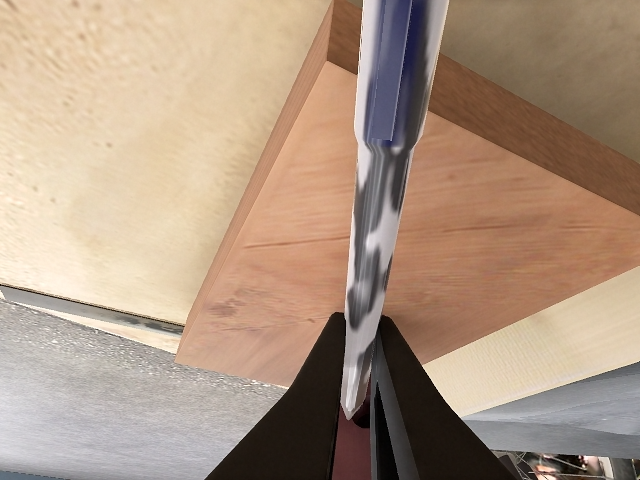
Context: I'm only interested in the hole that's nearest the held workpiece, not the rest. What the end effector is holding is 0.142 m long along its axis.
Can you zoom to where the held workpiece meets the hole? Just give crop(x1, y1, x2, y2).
crop(290, 340, 420, 470)
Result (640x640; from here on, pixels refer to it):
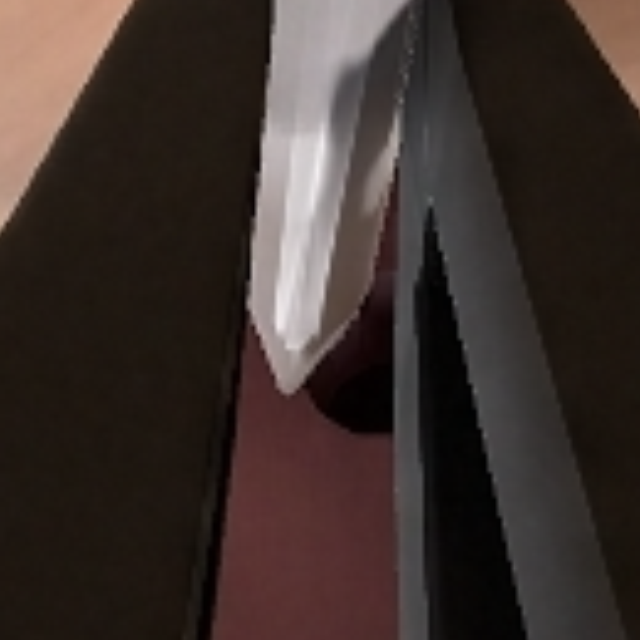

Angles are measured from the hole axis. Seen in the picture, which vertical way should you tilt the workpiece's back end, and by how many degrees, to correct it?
Down, 11°

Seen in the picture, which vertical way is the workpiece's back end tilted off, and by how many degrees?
Up, 11°
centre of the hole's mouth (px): (373, 351)
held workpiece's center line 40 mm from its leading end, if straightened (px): (215, 180)
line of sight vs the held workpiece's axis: 24°
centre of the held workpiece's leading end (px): (287, 387)

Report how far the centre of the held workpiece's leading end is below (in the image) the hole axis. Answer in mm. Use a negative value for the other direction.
3.2

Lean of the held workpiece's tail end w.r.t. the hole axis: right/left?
right

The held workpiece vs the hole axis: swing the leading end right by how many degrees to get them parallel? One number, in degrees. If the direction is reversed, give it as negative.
9
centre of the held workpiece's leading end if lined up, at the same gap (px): (370, 332)

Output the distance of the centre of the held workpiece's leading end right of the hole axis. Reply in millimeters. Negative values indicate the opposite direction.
-5.5

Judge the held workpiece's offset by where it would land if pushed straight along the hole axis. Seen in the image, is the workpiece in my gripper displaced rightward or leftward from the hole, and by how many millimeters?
Leftward, 5.5 mm
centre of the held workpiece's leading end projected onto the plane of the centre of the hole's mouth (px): (294, 405)
